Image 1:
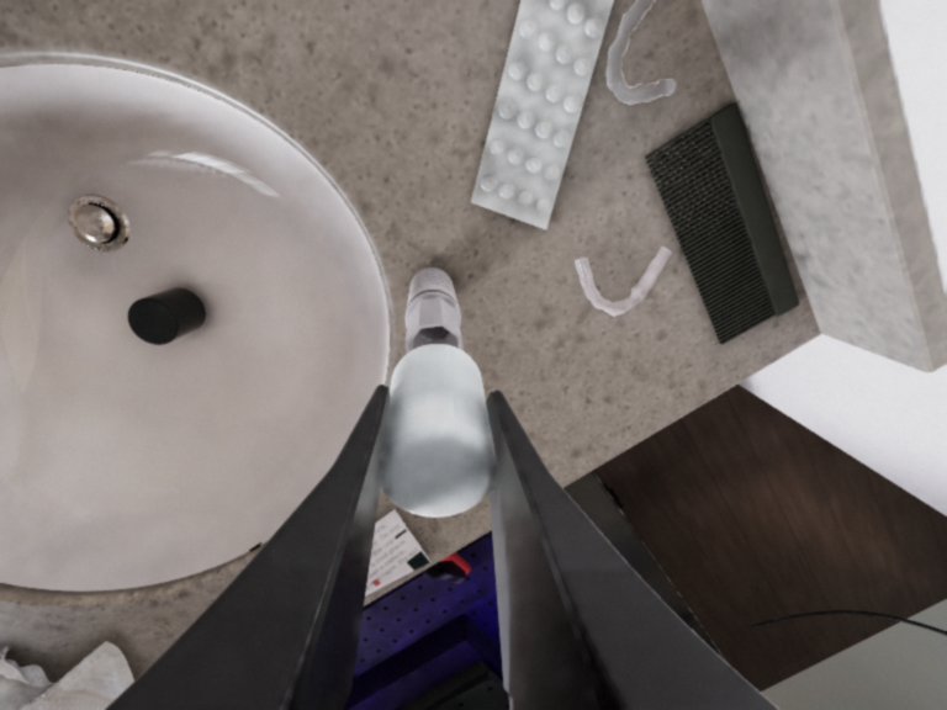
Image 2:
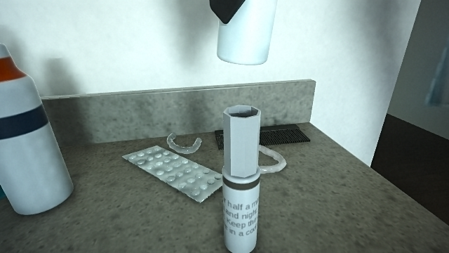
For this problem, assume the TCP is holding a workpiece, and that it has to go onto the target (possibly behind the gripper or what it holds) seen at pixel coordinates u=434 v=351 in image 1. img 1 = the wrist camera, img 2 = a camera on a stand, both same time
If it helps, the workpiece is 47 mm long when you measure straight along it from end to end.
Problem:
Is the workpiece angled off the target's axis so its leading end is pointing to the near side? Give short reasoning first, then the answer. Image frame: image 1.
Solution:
Leading end at (436, 381)
30 mm back along its center line: (437, 436)
If it were straight, that would be at (439, 425)
The difference has a component of 11.2 px to the far side
At about 3.18 px/mm, that's 11.2 / 3.18 = 3.5 mm
Its tail end leans asin(3.5 / 30) = 7° that way, so its leading end points to the near side
Final answer: Yes
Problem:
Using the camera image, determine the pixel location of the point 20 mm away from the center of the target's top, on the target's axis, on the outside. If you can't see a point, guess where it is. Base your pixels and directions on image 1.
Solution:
(435, 369)
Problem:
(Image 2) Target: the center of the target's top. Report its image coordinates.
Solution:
(242, 111)
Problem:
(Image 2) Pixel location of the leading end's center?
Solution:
(241, 59)
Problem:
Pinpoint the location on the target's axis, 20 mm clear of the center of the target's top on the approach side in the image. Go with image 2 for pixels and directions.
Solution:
(242, 80)
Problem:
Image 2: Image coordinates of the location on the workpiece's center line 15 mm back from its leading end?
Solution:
(244, 32)
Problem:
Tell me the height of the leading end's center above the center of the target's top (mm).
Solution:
32.2
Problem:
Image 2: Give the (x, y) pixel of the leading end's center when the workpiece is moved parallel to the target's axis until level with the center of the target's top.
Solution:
(240, 111)
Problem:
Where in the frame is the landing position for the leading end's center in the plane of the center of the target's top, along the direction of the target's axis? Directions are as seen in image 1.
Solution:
(435, 348)
